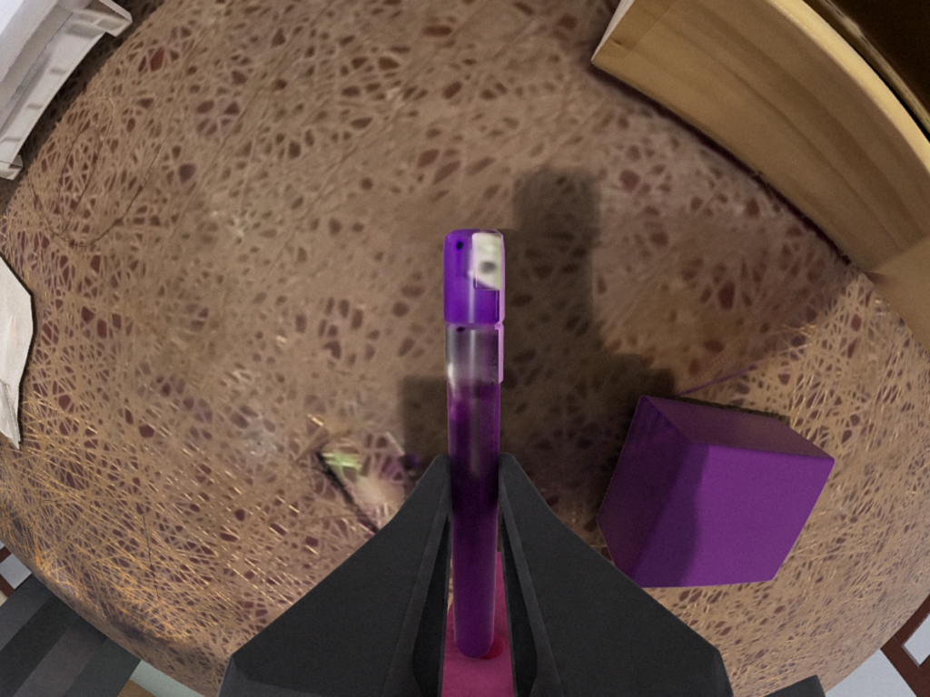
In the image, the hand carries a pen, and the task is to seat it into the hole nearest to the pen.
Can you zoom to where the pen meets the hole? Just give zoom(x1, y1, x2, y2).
zoom(380, 527, 550, 697)
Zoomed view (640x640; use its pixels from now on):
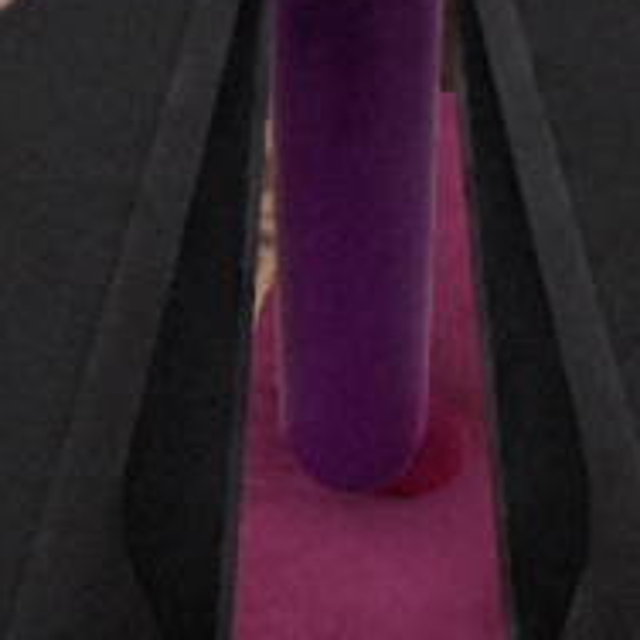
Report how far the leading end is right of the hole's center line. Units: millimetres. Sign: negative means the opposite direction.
-3.7
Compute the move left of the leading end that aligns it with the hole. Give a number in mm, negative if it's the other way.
-3.7
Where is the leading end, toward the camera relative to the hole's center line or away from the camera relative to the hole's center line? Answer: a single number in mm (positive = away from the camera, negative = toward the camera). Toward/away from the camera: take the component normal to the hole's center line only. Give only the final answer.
-3.1
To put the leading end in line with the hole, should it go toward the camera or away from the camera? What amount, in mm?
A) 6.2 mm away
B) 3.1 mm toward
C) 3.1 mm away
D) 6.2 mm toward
C
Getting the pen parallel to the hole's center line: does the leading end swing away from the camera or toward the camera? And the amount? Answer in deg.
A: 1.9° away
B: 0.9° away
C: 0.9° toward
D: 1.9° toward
A
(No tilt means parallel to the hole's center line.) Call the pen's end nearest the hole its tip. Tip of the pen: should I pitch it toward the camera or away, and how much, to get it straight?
Away, 1.9°
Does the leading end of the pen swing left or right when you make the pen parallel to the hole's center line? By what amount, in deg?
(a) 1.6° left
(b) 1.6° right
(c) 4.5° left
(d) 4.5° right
c
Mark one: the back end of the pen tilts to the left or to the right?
left
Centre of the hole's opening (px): [393, 439]
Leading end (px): [352, 448]
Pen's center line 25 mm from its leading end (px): [353, 271]
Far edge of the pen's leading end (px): [360, 403]
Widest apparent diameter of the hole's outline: 155 px
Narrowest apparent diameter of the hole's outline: 116 px
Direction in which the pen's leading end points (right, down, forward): [0.01, 0.98, 0.20]
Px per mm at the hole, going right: 10.6
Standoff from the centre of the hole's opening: 1.6 mm
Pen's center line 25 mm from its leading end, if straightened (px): [375, 280]
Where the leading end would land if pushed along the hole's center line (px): [351, 458]
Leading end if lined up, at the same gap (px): [395, 429]
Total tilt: 4.9°
